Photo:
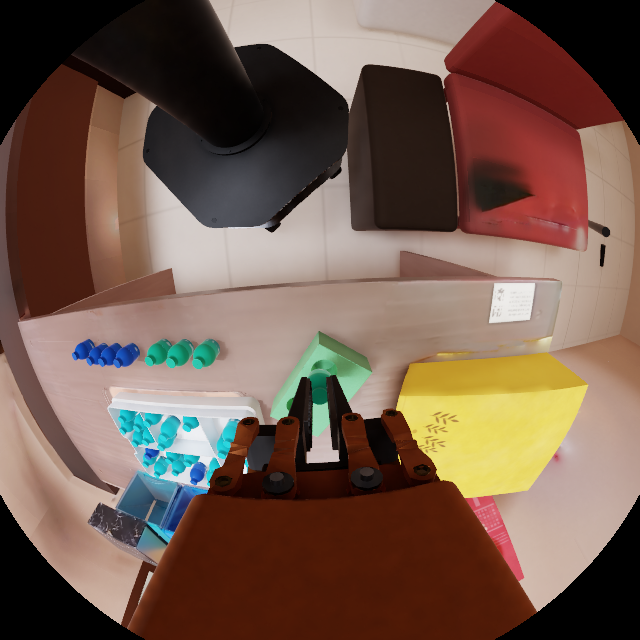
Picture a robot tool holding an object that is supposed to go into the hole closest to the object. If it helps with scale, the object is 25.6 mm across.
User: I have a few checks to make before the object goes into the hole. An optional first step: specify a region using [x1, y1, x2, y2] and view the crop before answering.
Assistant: [280, 320, 390, 430]
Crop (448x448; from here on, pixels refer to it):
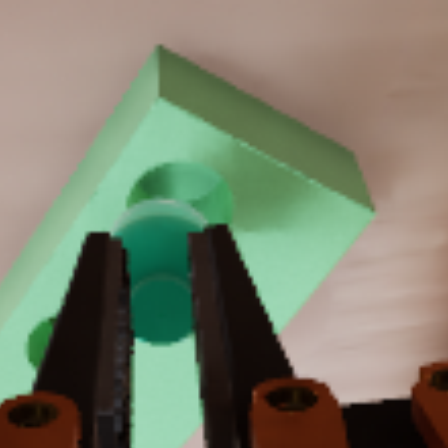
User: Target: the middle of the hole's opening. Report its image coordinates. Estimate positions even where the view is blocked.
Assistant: (180, 207)
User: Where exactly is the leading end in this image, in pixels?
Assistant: (161, 249)
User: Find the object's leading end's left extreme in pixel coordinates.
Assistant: (106, 250)
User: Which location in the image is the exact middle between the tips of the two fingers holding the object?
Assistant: (160, 288)
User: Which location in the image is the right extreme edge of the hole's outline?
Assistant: (233, 206)
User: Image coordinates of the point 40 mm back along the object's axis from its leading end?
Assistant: (162, 312)
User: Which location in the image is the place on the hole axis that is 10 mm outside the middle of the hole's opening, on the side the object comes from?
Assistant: (181, 229)
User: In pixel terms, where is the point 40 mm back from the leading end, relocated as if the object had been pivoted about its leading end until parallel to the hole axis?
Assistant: (163, 367)
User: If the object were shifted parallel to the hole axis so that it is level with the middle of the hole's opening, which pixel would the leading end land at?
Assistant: (160, 180)
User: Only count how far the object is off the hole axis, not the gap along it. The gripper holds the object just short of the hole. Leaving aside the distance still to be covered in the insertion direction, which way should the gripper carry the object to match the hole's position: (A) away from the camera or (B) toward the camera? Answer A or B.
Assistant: A
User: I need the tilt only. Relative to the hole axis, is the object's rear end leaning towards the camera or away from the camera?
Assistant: Towards
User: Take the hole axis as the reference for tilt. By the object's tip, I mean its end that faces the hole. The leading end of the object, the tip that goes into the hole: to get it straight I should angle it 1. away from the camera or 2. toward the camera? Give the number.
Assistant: 2
